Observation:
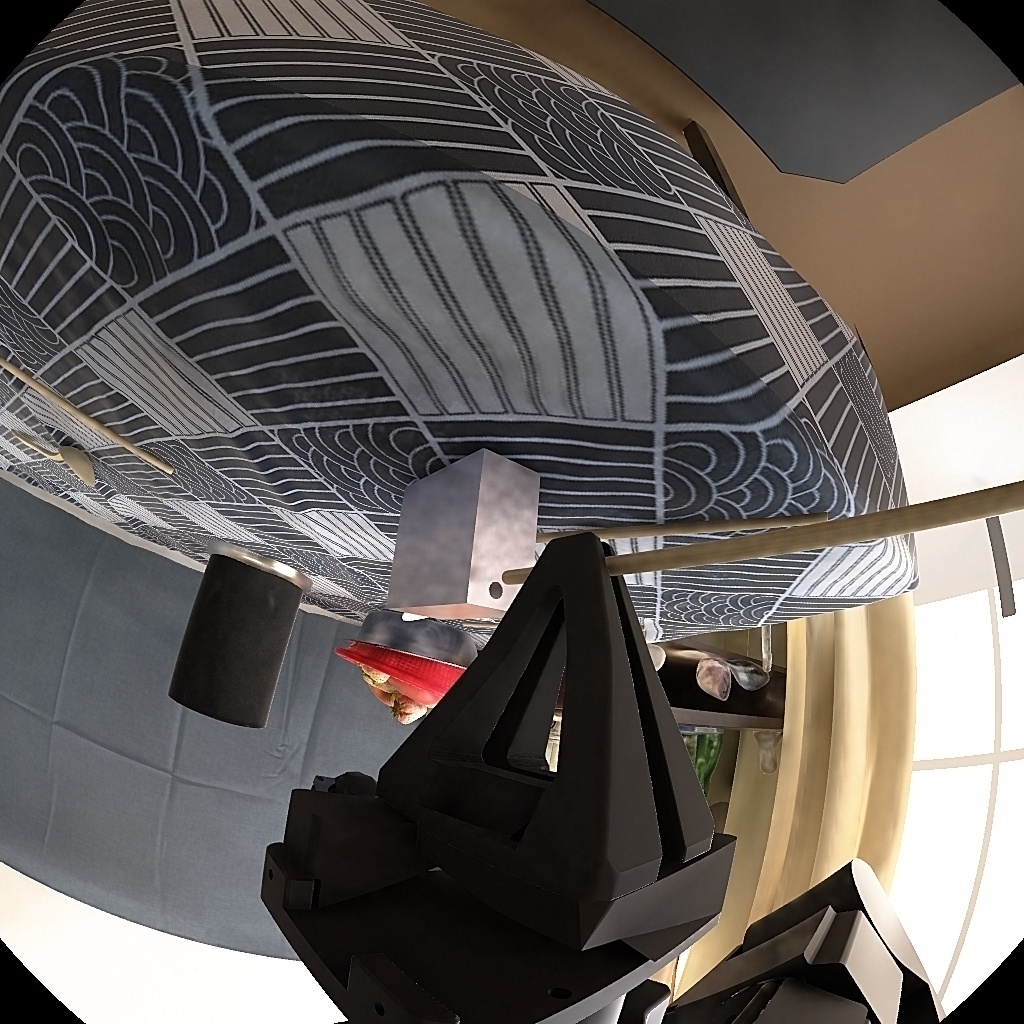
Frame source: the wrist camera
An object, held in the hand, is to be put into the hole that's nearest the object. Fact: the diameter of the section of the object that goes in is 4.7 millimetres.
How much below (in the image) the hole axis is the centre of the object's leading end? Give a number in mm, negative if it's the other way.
-3
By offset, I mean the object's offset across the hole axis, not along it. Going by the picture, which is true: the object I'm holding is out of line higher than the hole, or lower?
higher
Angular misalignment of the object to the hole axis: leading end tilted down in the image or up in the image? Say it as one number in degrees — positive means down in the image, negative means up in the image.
-2
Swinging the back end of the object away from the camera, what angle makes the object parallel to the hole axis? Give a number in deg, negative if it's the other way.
-1
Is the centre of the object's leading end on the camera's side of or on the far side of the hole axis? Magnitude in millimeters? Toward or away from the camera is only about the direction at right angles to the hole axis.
camera's side, 2 mm
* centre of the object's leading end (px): (505,577)
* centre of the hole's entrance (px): (496,590)
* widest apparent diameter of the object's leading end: 15 px
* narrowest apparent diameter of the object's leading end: 11 px
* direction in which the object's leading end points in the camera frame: [-0.68, 0.17, 0.72]
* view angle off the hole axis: 40°
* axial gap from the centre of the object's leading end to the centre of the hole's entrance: 8 mm
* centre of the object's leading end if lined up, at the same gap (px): (512,588)
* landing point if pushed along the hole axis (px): (489,580)
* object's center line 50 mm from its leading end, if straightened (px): (653,553)
